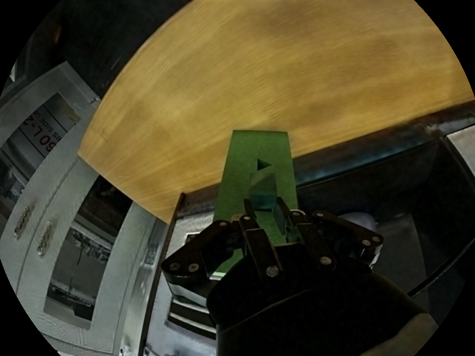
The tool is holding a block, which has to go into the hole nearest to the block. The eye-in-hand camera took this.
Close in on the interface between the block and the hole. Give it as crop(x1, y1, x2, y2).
crop(210, 150, 310, 250)
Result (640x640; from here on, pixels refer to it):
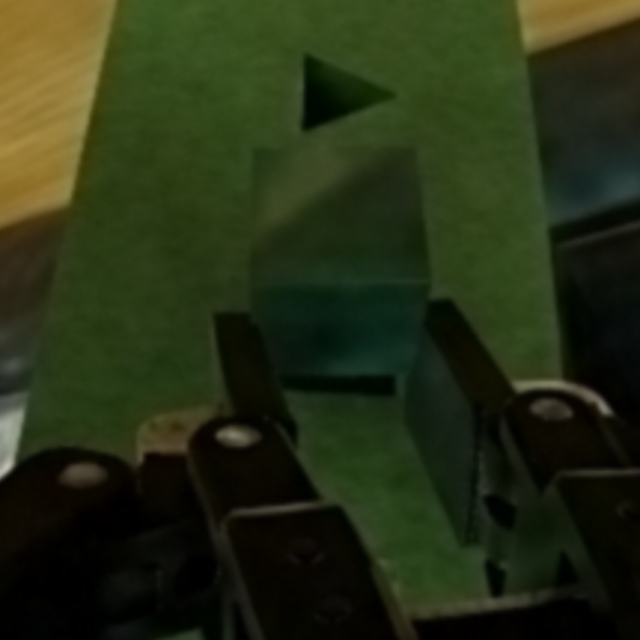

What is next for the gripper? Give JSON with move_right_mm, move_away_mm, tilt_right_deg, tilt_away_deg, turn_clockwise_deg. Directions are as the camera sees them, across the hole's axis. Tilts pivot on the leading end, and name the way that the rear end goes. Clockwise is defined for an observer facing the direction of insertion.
{"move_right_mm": -0.5, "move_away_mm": 8.6, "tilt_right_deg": 0, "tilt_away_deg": -1, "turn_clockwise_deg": 4}

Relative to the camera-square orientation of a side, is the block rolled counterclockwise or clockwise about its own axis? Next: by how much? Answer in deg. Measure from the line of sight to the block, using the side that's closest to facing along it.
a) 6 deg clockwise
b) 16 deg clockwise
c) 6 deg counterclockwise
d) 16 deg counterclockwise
c

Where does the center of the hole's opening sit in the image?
[326, 325]

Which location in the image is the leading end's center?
[330, 309]

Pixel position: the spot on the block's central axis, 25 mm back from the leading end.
[337, 212]

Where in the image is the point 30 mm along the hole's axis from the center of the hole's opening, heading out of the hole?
[334, 222]

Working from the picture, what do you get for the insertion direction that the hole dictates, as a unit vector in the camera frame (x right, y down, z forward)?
[0.07, 0.64, 0.76]

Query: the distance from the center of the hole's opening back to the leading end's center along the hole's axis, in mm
18.4 mm

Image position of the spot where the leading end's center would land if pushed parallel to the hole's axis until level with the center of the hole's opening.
[325, 366]

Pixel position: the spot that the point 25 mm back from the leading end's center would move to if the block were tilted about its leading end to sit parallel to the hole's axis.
[338, 213]
